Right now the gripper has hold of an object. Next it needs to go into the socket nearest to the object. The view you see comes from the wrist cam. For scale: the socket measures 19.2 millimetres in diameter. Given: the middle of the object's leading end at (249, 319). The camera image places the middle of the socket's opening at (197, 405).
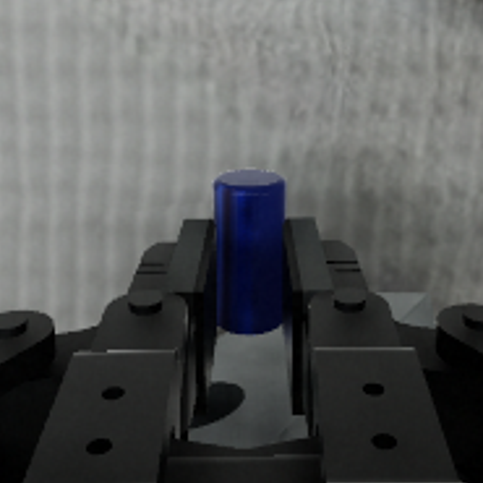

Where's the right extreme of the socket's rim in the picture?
(244, 392)
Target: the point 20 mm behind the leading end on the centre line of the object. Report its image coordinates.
(249, 226)
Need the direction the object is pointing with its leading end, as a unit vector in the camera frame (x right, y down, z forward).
[-0.01, 0.98, 0.19]
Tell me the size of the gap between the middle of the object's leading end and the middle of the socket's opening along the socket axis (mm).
13.2
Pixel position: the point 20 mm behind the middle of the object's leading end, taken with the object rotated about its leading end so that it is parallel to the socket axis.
(230, 225)
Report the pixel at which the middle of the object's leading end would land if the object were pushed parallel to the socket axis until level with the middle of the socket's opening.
(261, 380)
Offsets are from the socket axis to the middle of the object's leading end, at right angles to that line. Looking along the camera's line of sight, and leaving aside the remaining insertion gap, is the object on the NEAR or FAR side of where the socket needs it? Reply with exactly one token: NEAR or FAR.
FAR
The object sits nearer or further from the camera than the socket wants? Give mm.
Further, 3.7 mm.
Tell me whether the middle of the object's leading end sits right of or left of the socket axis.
right
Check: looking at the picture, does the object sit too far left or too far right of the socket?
Too far right
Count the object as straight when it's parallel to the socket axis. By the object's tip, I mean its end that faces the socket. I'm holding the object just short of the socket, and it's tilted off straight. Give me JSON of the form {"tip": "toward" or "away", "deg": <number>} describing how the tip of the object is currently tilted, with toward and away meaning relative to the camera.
{"tip": "away", "deg": 8}
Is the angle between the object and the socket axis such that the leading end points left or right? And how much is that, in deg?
10° left
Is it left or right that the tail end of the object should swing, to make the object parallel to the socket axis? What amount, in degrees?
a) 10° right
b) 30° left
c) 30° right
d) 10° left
d
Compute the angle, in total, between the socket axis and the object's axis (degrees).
13
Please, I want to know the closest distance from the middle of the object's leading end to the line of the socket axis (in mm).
14.2
